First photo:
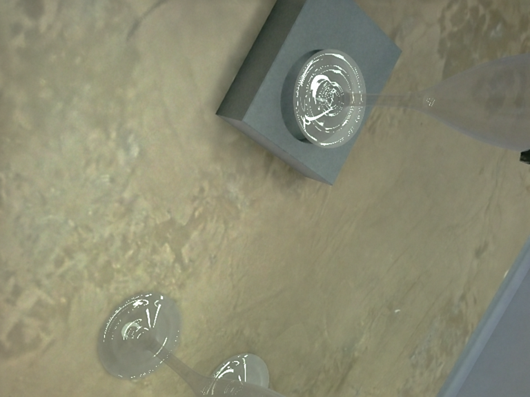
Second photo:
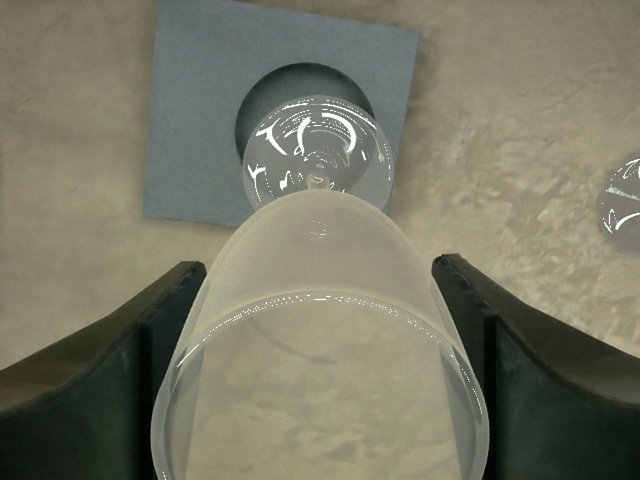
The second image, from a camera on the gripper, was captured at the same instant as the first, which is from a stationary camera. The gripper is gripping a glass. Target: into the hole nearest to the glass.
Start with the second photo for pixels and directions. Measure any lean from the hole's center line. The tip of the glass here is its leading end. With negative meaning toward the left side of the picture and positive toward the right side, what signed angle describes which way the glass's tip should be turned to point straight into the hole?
-7°
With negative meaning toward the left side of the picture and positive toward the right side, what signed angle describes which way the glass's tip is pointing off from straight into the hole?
+7°
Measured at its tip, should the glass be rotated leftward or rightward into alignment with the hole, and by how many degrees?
Leftward, 7°
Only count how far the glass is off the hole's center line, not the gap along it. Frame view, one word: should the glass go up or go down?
up
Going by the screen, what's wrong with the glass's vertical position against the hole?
It's low
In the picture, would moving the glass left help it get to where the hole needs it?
Yes
